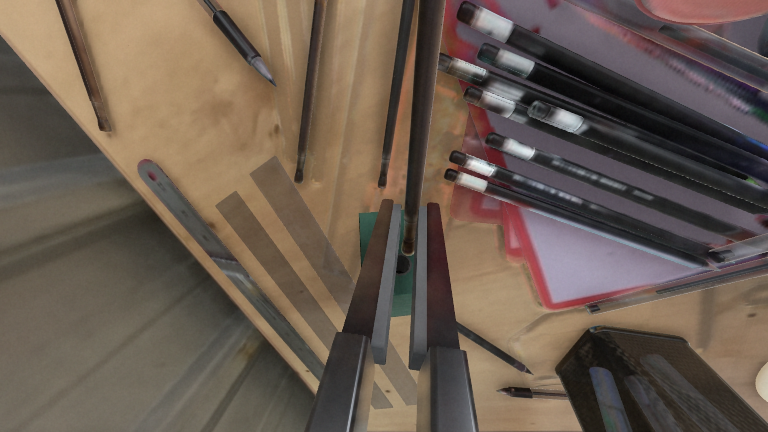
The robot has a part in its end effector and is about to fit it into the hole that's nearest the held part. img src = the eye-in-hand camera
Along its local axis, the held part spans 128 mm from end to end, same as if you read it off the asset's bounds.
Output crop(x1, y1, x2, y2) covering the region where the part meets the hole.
crop(350, 180, 460, 290)
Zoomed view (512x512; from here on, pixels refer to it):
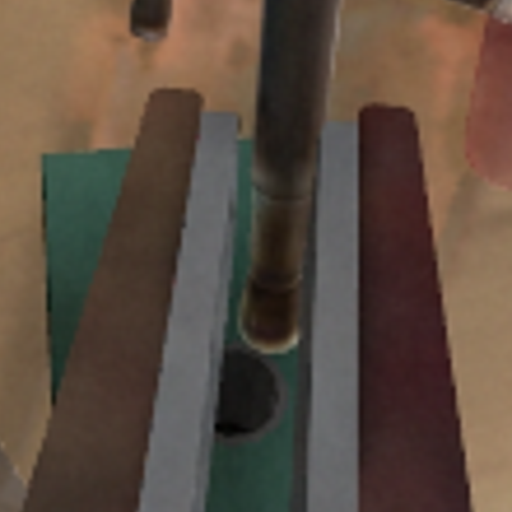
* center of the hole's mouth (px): (232, 392)
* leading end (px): (270, 329)
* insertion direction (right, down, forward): [0.00, 0.61, 0.79]
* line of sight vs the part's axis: 40.9°
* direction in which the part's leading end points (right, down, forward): [0.01, 0.76, 0.65]
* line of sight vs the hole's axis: 26.1°
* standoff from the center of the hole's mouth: 9.7 mm
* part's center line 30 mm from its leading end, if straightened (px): (305, 123)
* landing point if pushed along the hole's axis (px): (262, 376)
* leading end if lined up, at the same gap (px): (238, 345)
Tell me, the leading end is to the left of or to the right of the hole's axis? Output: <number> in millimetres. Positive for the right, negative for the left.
2.7
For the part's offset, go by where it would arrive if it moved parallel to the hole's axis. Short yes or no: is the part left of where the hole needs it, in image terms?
No
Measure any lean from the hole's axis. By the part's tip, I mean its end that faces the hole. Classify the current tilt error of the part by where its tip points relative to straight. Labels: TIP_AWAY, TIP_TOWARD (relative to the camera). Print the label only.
TIP_TOWARD
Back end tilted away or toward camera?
away
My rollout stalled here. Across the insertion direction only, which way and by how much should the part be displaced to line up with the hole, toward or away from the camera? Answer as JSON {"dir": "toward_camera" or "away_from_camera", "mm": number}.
{"dir": "toward_camera", "mm": 2.3}
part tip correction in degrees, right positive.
-2.4
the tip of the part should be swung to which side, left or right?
left
